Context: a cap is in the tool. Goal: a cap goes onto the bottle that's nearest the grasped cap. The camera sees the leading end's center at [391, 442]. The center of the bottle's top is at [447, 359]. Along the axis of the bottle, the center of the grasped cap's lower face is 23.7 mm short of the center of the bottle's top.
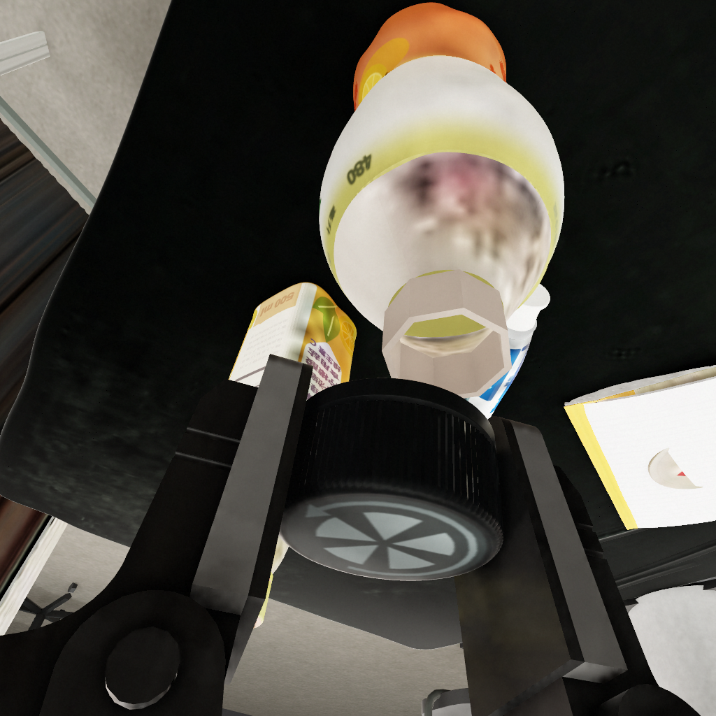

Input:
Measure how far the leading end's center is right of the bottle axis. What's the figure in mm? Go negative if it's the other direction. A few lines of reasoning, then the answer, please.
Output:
Leading end at [391, 442], bottle at [447, 359]
Gap along the axis ≈ 23.7 mm
Pushed straight on, it lands at [396, 343]
Its miss has a component of 50.9 px left
Scale that way ≈ 5.15 px/mm
Offset = 50.9 / 5.15 = 9.9 mm
So: -9.9

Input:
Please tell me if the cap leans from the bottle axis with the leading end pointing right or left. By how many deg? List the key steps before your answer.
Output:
Leading end at [391, 442]
10 mm back along its center line: [387, 501]
If it were straight, that would be at [388, 498]
The difference has a component of 1.9 px left
At about 6.96 px/mm, that's 1.9 / 6.96 = 0.3 mm
Its tail end leans asin(0.3 / 10) = 2° that way, so its leading end points right
So: Right, 2 deg

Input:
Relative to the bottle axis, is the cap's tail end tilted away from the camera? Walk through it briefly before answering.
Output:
Leading end at [391, 442]
10 mm back along its center line: [387, 501]
If it were straight, that would be at [388, 498]
The difference has a component of 2.5 px away from the camera
At about 3.7 px/mm, that's 2.5 / 3.7 = 0.7 mm
Its tail end leans asin(0.7 / 10) = 4° that way, so its leading end points towards the camera
So: Yes

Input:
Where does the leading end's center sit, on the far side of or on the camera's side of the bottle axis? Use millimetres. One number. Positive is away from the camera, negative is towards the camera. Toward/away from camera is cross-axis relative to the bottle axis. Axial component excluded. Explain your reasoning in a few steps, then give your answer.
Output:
Leading end at [391, 442], bottle at [447, 359]
Gap along the axis ≈ 23.7 mm
Pushed straight on, it lands at [396, 343]
Its miss has a component of 17.5 px towards the camera
Scale that way ≈ 3.77 px/mm
Offset = 17.5 / 3.77 = 4.6 mm
So: -4.6
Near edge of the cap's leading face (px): [385, 376]
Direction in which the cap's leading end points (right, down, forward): [0.11, -0.73, 0.67]
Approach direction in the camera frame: [0.09, -0.68, 0.72]
